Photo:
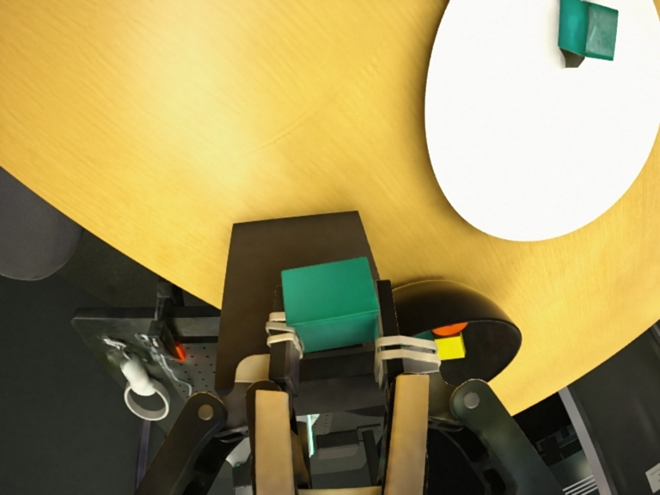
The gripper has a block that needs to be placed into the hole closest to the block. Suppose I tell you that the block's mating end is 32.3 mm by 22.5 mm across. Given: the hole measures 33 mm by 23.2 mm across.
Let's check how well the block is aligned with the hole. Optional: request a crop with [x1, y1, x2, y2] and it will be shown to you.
[250, 250, 400, 400]
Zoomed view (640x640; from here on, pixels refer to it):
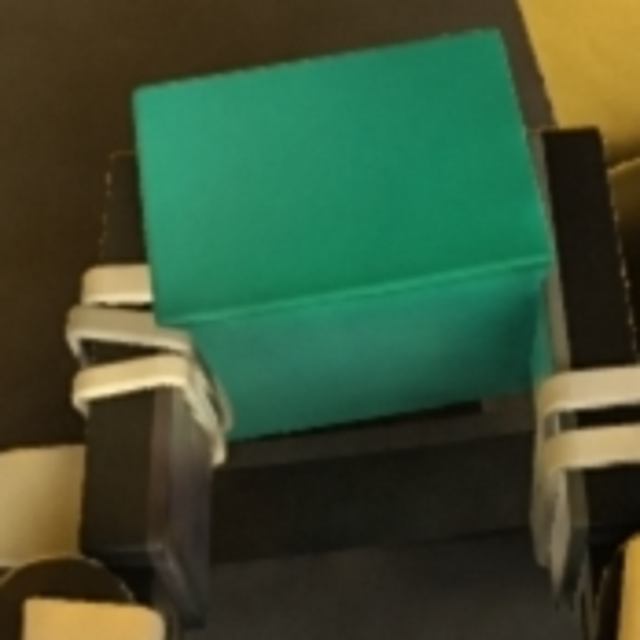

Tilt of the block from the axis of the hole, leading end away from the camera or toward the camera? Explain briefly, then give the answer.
If it were straight, the block would be seen about 35° from end-on
It's seen about 21° from end-on
Its back end leans 35 - 21 = 14° toward the camera, so its leading end points away from the camera
Final answer: Away

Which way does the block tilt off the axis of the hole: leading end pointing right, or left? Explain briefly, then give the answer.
Leading end at (359, 316)
30 mm back along its center line: (336, 192)
If it were straight, that would be at (353, 116)
The difference has a component of 20.8 px left
At about 11.7 px/mm, that's 20.8 / 11.7 = 1.8 mm
Its back end leans asin(1.8 / 30) = 3° that way, so its leading end points right
Final answer: Right

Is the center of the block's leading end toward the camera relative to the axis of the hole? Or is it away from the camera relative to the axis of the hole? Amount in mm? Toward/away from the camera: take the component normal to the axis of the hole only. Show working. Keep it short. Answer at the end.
Leading end at (359, 316), hole at (338, 338)
Gap along the axis ≈ 6.9 mm
Pushed straight in, it lands at (361, 353)
Its miss has a component of 15.0 px toward the camera
Scale that way ≈ 7.69 px/mm
Offset = 15.0 / 7.69 = 2.0 mm
Final answer: Toward, 2.0 mm

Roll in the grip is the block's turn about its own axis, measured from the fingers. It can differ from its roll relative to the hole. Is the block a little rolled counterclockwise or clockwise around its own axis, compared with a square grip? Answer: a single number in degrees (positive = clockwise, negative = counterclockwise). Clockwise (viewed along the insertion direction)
-6

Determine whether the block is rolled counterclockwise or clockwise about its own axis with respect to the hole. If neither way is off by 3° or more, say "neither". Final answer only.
neither

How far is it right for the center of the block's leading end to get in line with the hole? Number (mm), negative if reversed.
-2.3

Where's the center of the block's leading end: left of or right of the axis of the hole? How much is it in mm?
Right, 2.3 mm

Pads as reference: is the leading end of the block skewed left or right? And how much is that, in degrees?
Right, 1°

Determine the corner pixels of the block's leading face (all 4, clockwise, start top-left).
(194, 242), (493, 192), (536, 390), (217, 443)

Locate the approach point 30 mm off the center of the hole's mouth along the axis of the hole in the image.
(329, 153)

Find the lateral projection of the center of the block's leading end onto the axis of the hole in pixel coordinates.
(336, 301)

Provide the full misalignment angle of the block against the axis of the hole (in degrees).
15°
